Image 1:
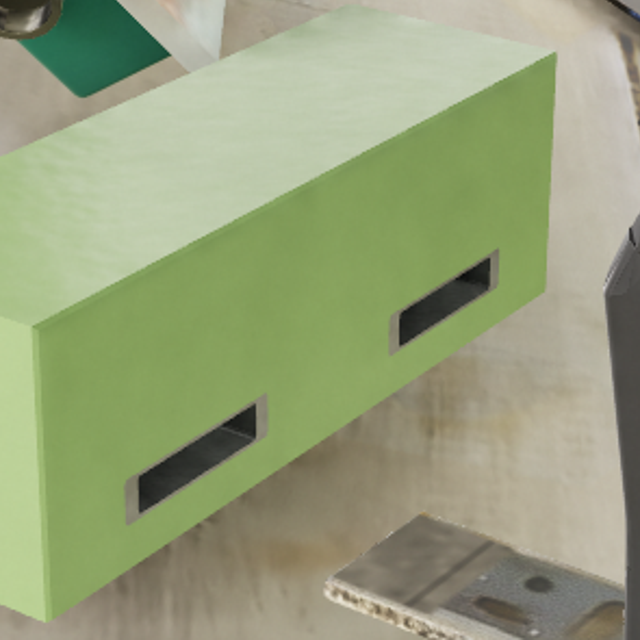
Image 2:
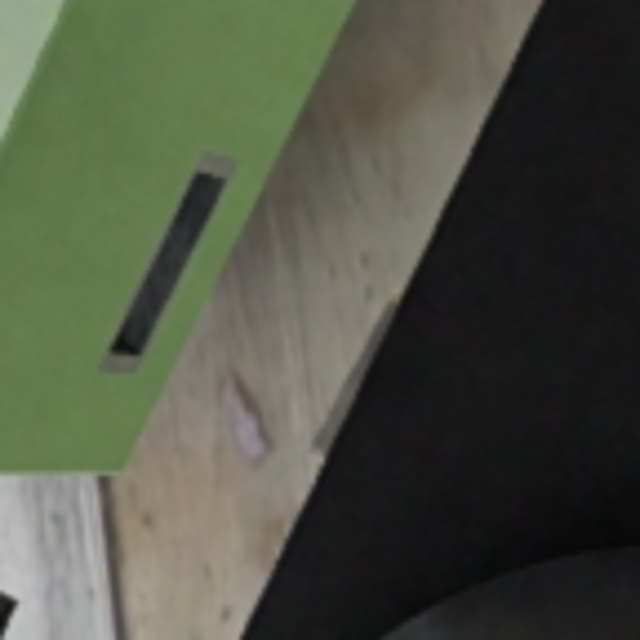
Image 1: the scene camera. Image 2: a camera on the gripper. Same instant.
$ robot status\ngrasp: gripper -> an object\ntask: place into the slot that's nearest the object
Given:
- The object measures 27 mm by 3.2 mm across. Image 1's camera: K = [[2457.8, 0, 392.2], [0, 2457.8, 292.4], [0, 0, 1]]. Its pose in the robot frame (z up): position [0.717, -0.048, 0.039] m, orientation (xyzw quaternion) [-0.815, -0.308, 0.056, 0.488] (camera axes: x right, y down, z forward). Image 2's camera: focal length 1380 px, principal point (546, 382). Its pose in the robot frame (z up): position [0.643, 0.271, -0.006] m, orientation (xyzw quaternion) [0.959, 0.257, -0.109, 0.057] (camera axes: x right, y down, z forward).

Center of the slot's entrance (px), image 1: (198, 457)
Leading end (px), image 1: (374, 553)
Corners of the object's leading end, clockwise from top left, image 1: (323, 580), (422, 509), (421, 527), (323, 598)
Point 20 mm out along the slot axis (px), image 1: (300, 493)
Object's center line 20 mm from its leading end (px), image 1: (483, 594)
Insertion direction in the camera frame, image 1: [-0.83, -0.25, 0.50]
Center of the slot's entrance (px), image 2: (167, 265)
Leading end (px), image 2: (355, 372)
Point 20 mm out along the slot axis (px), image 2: (260, 331)
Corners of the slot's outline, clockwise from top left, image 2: (197, 170), (227, 179), (140, 356), (108, 353)
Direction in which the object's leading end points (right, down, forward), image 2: [-0.77, -0.51, 0.38]
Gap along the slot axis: 33.1 mm
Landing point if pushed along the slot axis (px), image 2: (201, 264)
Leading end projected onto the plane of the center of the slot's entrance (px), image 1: (204, 491)

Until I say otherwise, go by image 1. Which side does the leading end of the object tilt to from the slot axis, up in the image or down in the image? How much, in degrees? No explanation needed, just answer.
1° up

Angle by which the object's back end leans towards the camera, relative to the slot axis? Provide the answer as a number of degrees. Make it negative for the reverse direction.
0

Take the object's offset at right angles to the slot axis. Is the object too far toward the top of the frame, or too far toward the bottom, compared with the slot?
Too far toward the bottom

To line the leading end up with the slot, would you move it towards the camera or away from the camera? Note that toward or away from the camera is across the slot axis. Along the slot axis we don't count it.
Towards

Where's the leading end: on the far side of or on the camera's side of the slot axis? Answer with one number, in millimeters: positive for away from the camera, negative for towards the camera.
+4.9

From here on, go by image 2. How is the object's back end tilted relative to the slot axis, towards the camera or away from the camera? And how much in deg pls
1° away
